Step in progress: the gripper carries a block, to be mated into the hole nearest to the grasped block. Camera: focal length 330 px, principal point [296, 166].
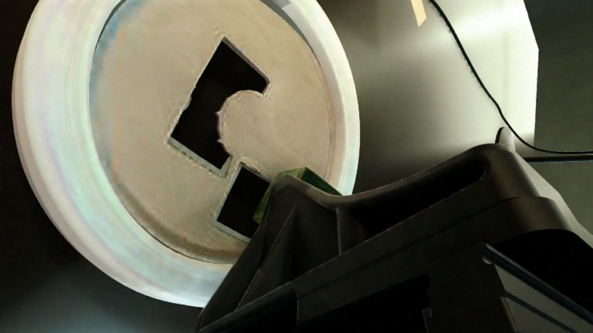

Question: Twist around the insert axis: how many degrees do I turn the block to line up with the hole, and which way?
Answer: 7°, counterclockwise
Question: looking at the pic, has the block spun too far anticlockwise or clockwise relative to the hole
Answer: clockwise
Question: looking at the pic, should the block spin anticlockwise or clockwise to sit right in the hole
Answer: anticlockwise
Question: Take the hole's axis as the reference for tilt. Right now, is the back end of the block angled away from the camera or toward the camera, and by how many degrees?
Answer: Toward the camera, 13 degrees
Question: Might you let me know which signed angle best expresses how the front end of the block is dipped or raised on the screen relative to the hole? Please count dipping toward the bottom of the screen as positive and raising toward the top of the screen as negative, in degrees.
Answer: +3°
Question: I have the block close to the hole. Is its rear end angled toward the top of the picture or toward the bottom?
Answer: Top
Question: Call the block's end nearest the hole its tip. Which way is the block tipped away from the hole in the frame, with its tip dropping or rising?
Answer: dropping
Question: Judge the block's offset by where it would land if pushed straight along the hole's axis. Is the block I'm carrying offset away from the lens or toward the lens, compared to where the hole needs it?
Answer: It's offset away from the lens.
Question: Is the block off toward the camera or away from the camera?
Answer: away from the camera
